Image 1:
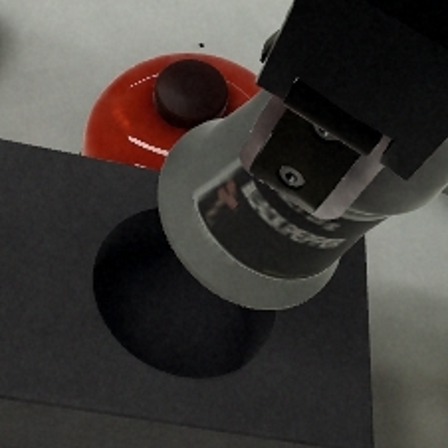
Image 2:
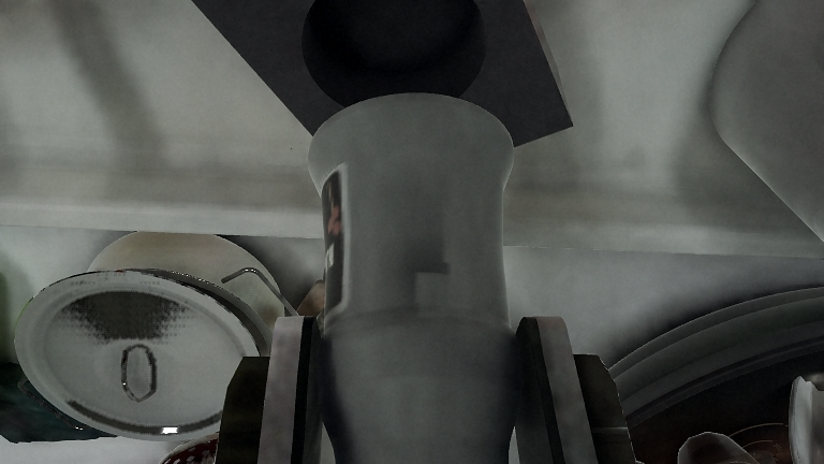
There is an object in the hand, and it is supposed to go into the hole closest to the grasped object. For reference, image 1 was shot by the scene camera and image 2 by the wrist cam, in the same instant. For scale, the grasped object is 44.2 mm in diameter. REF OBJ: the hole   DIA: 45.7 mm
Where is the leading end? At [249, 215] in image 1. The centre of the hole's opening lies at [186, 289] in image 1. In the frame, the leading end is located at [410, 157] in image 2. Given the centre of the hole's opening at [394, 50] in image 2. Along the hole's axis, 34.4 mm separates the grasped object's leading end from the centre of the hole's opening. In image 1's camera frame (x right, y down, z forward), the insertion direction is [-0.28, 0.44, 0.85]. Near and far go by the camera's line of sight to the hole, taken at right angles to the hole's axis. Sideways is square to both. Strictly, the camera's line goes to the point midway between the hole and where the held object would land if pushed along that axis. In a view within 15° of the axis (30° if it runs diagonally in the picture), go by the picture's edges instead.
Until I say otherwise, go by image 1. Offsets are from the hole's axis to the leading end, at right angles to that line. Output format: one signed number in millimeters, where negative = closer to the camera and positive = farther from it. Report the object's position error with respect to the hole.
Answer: 3

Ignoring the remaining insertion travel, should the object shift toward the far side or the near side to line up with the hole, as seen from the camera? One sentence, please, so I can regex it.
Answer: It should shift toward the near side.

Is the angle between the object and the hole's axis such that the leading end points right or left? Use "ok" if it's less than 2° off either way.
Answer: Left

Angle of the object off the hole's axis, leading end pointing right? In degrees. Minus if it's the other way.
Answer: -10
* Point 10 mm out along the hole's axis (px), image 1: [199, 270]
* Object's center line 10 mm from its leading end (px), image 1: [272, 196]
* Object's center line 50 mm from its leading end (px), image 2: [419, 388]
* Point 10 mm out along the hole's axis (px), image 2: [395, 76]
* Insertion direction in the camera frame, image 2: [-0.03, -0.80, 0.60]
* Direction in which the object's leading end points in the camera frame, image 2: [-0.03, -0.89, 0.46]
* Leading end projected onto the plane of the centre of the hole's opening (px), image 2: [406, 57]
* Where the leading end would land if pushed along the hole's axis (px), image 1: [199, 286]

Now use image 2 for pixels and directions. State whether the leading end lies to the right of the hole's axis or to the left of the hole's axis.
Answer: Right

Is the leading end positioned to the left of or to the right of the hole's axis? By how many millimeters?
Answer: Right, 3 mm
